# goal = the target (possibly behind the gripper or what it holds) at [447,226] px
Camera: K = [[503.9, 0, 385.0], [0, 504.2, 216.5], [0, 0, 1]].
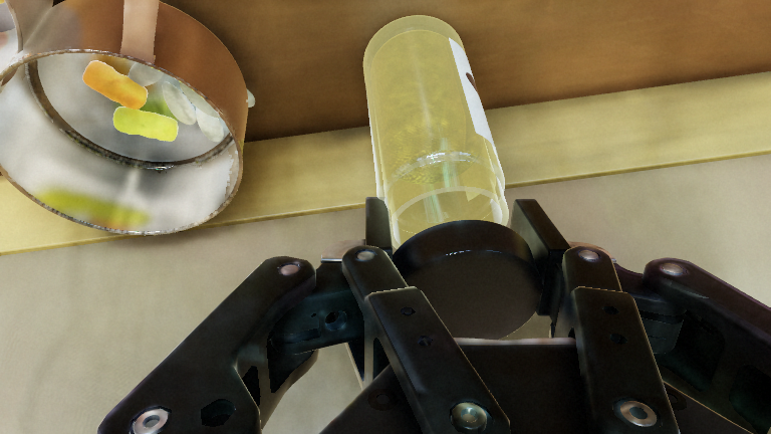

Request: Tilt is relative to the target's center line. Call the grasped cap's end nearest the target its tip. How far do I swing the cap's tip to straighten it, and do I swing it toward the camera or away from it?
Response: 11°, toward the camera
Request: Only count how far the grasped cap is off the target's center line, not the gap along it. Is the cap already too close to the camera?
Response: No
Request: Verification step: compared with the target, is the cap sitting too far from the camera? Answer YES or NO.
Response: YES
